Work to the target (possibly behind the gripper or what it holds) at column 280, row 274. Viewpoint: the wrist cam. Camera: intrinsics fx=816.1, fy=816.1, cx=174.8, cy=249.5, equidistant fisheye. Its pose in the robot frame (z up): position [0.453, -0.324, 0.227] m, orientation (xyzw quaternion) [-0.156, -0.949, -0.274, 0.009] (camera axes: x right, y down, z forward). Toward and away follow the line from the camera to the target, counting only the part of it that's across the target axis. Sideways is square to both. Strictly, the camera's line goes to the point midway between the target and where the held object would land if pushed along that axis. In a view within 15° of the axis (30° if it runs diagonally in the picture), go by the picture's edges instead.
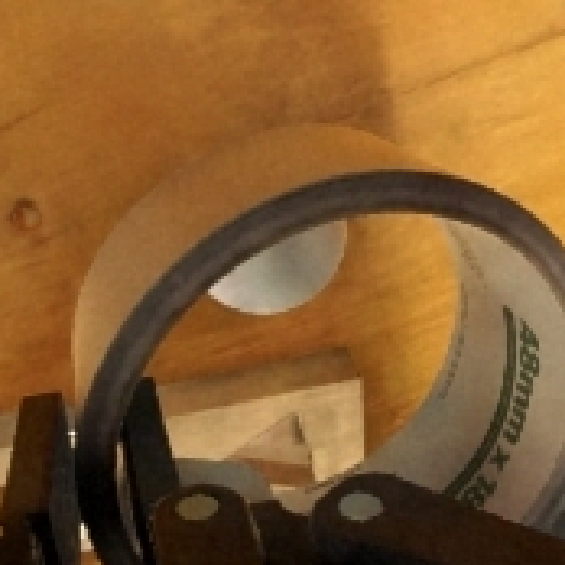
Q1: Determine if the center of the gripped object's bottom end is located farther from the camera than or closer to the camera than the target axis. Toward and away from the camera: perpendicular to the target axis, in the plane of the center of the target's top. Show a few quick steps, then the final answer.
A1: Leading end at [292, 339], target at [280, 274]
Gap along the axis ≈ 13.9 mm
Pushed straight on, it lands at [278, 302]
Its miss has a component of 25.6 px farther from the camera
Scale that way ≈ 3.61 px/mm
Offset = 25.6 / 3.61 = 7.1 mm
Answer: Farther
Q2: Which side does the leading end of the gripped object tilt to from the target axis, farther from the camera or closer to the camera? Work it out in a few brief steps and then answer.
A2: Leading end at [292, 339]
30 mm back along its center line: [336, 404]
If it were straight, that would be at [326, 437]
The difference has a component of 24.3 px closer to the camera
At about 3.77 px/mm, that's 24.3 / 3.77 = 6.4 mm
Its tail end leans asin(6.4 / 30) = 12° that way, so its leading end points farther from the camera
Answer: Farther
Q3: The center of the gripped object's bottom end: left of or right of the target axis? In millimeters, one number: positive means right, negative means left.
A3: -2.5
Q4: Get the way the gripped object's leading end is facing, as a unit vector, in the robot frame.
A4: [0.11, 0.22, -0.97]
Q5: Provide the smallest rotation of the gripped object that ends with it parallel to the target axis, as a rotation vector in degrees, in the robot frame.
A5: [-13, 6, 0]
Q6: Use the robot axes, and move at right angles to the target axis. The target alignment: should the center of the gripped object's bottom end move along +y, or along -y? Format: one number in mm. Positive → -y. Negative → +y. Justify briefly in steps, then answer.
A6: Move right ≈ 2.5 mm, along [-1.00, -0.07, 0.00]
Move farther from the camera ≈ -7.1 mm, along [-0.07, 1.00, 0.00]
y: 2.5 × -0.07 + -7.1 × 1.0 = -7.3 mm
Answer: 7.3
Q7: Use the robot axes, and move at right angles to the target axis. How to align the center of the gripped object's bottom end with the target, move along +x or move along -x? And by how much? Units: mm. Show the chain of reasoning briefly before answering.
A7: Move right ≈ 2.5 mm, along [-1.00, -0.07, 0.00]
Move farther from the camera ≈ -7.1 mm, along [-0.07, 1.00, 0.00]
x: 2.5 × -1.0 + -7.1 × -0.07 = -2.0 mm
Answer: 2.0 mm -x
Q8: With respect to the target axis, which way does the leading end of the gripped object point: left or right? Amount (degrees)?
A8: 7 degrees left
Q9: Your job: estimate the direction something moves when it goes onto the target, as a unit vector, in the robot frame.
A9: [0.00, 0.00, -1.00]
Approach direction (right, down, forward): [-0.10, -0.52, 0.85]
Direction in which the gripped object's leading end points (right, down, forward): [-0.14, -0.29, 0.95]
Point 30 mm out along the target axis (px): [312, 359]
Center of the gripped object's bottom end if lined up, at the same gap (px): [294, 310]
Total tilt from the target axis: 14 degrees
